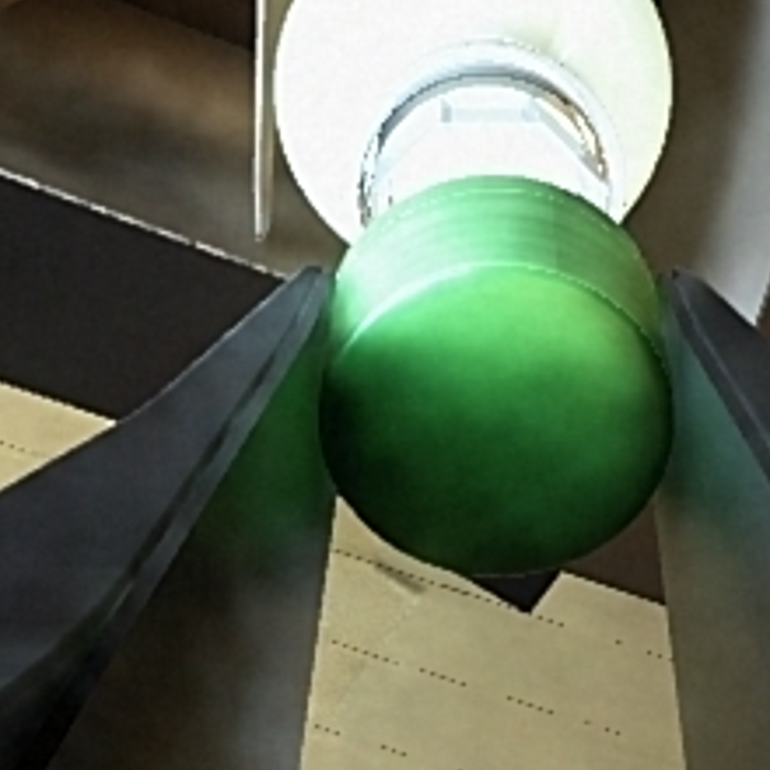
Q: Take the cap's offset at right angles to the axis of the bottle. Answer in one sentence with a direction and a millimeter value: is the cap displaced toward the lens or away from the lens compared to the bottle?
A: It is displaced 4.8 mm away from the lens.
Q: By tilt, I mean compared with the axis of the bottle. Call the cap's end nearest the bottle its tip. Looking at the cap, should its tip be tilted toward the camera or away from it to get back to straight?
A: away
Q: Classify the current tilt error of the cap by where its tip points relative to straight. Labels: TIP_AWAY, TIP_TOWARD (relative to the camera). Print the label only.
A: TIP_TOWARD
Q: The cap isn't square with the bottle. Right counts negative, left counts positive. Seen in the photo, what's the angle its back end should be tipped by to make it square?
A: -2°
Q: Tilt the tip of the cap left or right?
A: Left
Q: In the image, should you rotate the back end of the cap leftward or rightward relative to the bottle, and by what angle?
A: Rightward, 2°
